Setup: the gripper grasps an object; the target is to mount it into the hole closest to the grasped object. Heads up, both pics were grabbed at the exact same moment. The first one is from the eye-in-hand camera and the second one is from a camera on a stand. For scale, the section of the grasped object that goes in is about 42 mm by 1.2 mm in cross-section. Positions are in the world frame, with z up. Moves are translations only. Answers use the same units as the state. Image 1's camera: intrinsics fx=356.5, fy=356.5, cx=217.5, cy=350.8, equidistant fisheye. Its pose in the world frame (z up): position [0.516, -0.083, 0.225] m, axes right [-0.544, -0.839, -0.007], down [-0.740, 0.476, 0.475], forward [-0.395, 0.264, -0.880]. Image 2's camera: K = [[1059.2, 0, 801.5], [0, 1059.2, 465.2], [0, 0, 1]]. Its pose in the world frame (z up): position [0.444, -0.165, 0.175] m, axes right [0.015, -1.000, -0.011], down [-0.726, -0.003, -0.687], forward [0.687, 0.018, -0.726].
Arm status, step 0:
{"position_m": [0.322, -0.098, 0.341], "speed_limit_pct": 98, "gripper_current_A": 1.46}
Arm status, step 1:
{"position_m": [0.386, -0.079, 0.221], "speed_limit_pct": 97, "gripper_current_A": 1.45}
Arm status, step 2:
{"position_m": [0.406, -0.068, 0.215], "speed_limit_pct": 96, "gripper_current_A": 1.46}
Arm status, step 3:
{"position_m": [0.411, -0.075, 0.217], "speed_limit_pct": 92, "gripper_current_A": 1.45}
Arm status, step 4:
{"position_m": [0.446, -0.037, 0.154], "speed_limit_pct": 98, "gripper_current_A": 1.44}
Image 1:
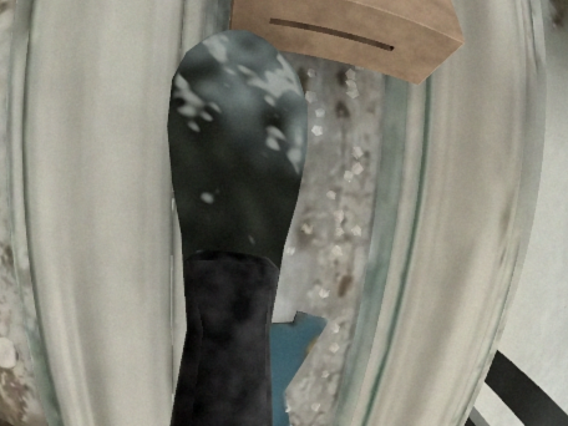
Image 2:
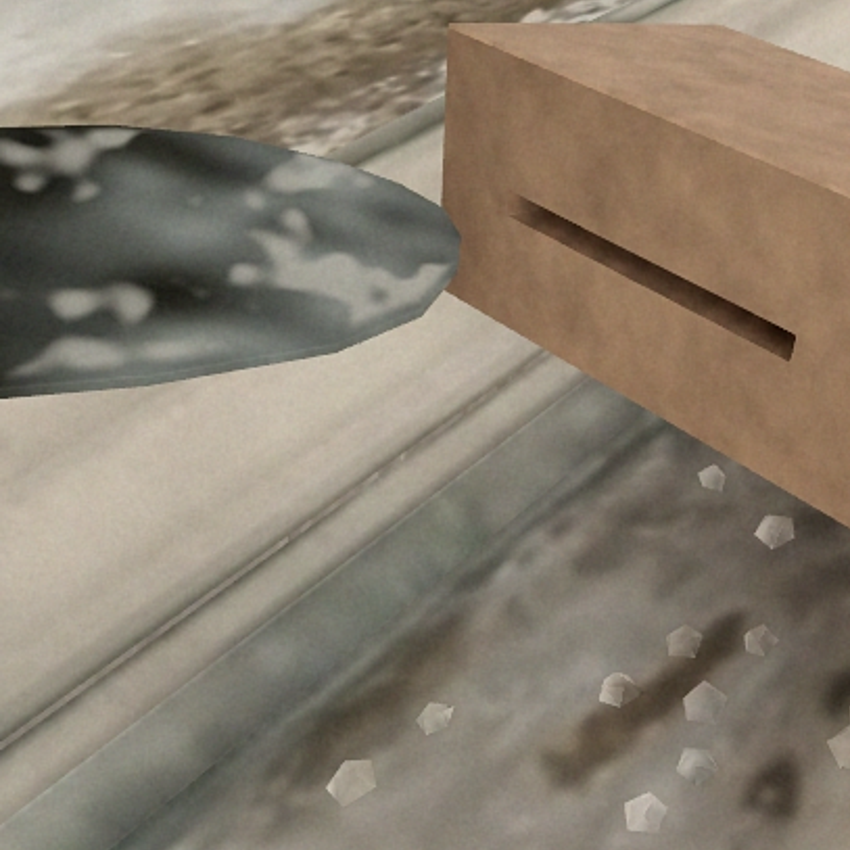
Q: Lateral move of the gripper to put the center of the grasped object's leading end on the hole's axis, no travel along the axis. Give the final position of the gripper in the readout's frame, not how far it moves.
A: [0.429, -0.061, 0.157]
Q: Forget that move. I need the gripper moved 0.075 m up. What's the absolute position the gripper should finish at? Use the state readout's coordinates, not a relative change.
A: [0.446, -0.037, 0.229]
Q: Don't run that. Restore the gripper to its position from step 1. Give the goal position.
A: [0.386, -0.079, 0.221]
